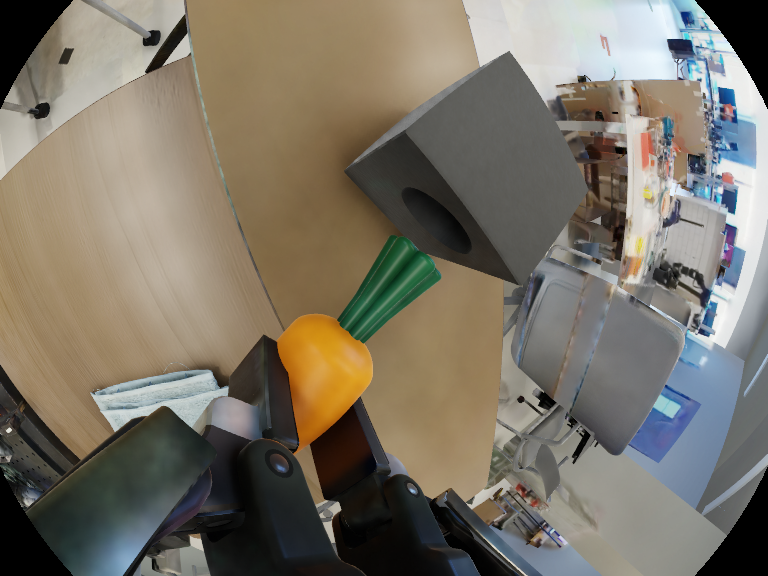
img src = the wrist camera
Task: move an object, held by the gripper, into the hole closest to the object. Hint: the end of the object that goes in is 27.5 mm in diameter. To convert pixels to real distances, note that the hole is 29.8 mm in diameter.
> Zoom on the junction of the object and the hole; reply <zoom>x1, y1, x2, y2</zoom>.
<zoom>270, 100, 590, 420</zoom>
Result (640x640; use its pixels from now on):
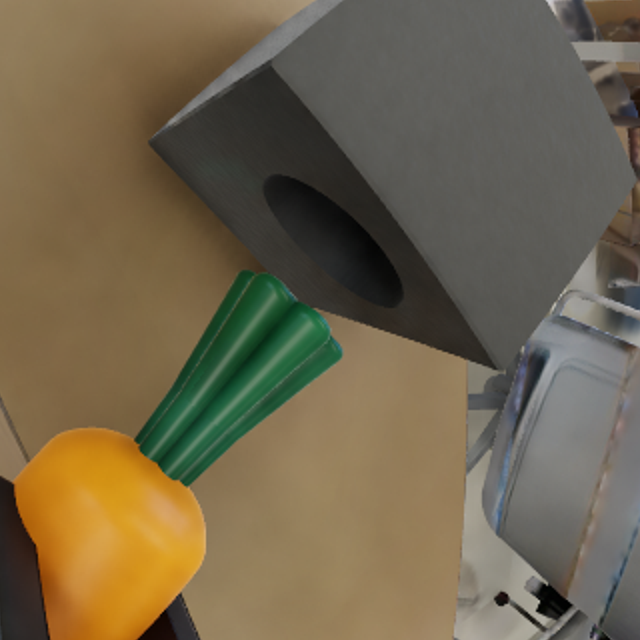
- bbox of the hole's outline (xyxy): [262, 174, 403, 307]
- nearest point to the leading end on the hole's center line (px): (281, 296)
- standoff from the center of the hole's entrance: 12.1 mm
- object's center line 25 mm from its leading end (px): (188, 431)
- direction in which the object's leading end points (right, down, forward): [0.66, -0.75, 0.04]
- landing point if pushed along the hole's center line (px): (349, 250)
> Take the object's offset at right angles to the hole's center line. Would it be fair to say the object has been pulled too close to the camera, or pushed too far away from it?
pulled
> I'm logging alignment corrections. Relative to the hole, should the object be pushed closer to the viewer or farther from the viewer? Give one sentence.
It should be pushed farther from the viewer.
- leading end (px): (297, 305)
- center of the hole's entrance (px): (331, 243)
